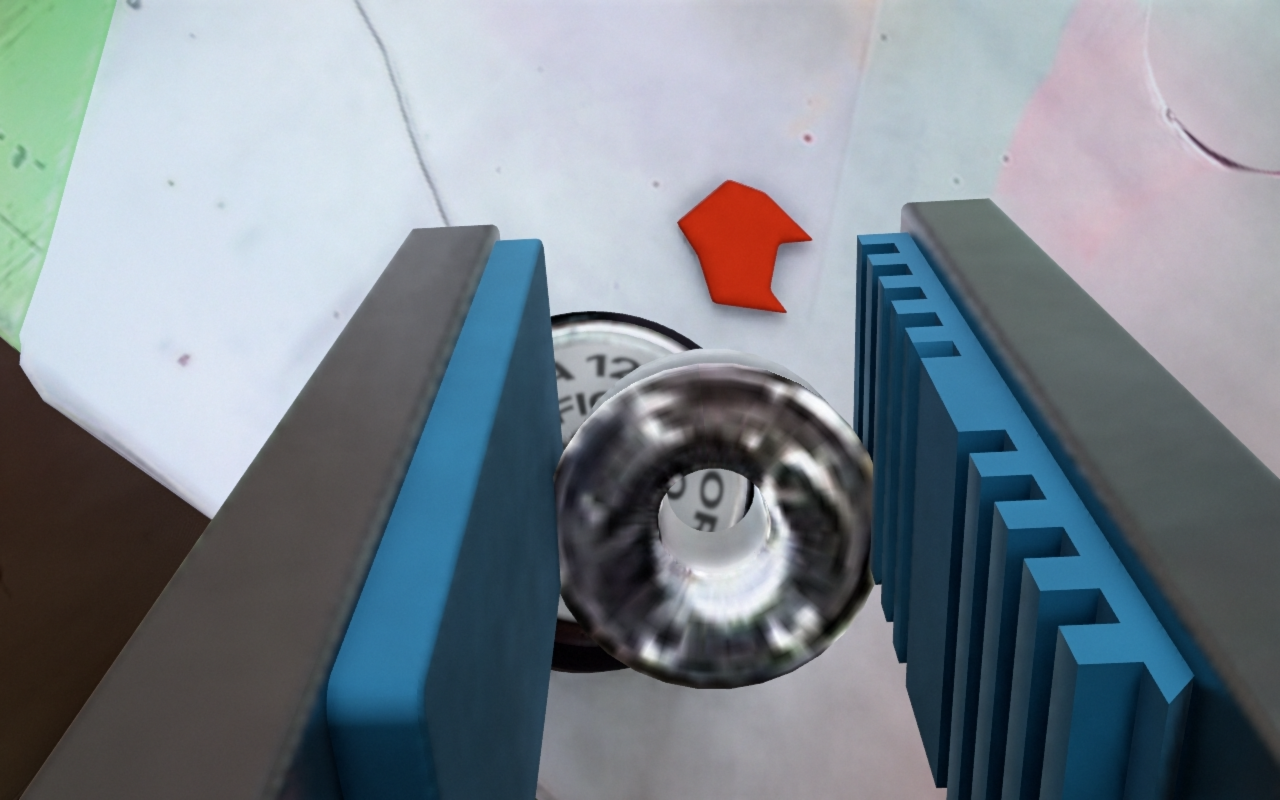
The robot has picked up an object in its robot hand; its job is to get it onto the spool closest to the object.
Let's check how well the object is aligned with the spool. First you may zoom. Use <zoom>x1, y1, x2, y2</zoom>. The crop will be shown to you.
<zoom>350, 50, 1100, 800</zoom>
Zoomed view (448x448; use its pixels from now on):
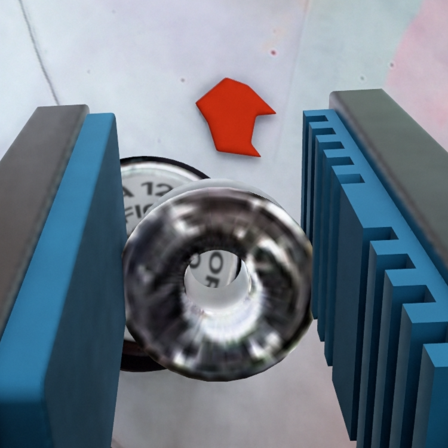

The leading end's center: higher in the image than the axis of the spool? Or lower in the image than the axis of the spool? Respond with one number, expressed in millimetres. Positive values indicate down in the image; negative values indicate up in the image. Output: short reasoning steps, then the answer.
Leading end at (215, 262), spool at (147, 256)
Gap along the axis ≈ 29.6 mm
Pushed straight on, it lands at (192, 276)
Its miss has a component of 19.4 px down in the image
Scale that way ≈ 6.18 px/mm
Offset = 19.4 / 6.18 = 3.1 mm
Answer: +3.1

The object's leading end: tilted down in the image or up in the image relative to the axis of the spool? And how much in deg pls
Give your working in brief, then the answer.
Leading end at (215, 262)
10 mm back along its center line: (217, 288)
If it were straight, that would be at (227, 256)
The difference has a component of 32.2 px down in the image
At about 9.3 px/mm, that's 32.2 / 9.3 = 3.5 mm
Its upper end leans asin(3.5 / 10) = 20° that way, so its leading end points up in the image
Answer: Up, 20 degrees

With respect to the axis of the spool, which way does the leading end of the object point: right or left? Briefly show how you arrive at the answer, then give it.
Leading end at (215, 262)
10 mm back along its center line: (217, 288)
If it were straight, that would be at (227, 256)
The difference has a component of 8.8 px left
At about 9.21 px/mm, that's 8.8 / 9.21 = 1.0 mm
Its upper end leans asin(1.0 / 10) = 6° that way, so its leading end points right
Answer: Right

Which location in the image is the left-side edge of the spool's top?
(47, 256)

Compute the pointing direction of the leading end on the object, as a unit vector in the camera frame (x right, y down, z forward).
[0.03, -0.20, 0.98]

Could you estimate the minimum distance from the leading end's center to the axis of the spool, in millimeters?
7.9 mm
